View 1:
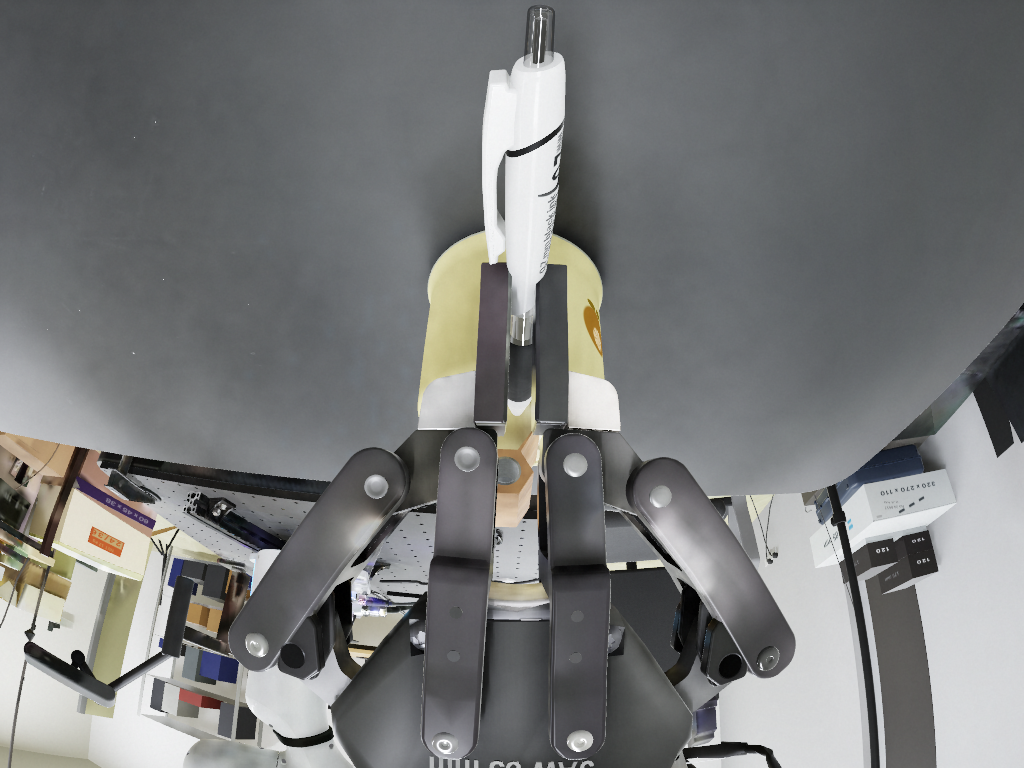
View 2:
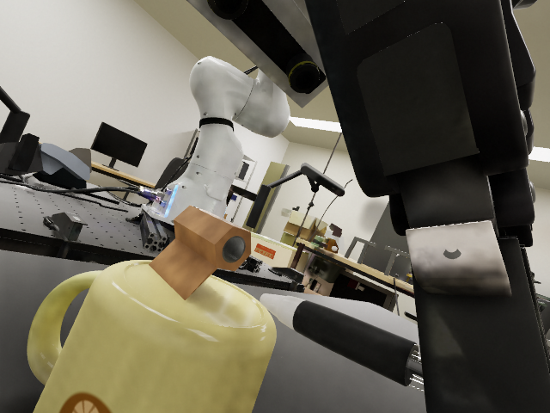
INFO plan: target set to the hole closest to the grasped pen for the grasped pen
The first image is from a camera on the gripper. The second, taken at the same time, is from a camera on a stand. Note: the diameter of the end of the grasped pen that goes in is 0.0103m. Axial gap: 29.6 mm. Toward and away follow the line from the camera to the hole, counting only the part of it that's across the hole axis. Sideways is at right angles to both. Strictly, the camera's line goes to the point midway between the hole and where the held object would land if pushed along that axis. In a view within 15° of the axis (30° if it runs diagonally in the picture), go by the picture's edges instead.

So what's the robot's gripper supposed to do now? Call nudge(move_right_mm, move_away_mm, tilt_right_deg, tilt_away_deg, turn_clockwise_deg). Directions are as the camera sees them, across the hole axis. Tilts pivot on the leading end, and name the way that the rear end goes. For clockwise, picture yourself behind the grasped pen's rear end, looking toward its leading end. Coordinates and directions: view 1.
nudge(-3.7, -9.8, 0, 9, 0)
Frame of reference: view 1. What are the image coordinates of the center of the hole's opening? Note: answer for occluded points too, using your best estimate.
(505, 470)
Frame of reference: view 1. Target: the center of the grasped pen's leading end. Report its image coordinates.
(516, 411)
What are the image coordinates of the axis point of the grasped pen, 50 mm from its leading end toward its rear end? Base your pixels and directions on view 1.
(521, 336)
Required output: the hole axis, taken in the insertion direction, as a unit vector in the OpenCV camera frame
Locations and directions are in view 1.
[-0.02, 0.58, 0.81]
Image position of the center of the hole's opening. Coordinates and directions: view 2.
(234, 249)
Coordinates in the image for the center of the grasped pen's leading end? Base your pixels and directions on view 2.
(263, 298)
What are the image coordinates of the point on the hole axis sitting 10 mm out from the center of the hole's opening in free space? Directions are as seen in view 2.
(247, 257)
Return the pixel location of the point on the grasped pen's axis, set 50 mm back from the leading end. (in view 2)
(398, 358)
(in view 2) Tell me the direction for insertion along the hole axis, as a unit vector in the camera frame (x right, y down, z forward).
[-0.68, -0.24, 0.69]
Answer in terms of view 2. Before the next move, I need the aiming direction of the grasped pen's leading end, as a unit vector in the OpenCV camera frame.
[-0.73, -0.09, 0.68]
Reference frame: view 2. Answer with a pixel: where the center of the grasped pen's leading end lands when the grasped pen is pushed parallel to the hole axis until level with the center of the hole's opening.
(219, 268)
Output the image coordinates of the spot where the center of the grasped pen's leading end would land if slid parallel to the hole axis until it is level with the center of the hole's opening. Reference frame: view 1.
(514, 449)
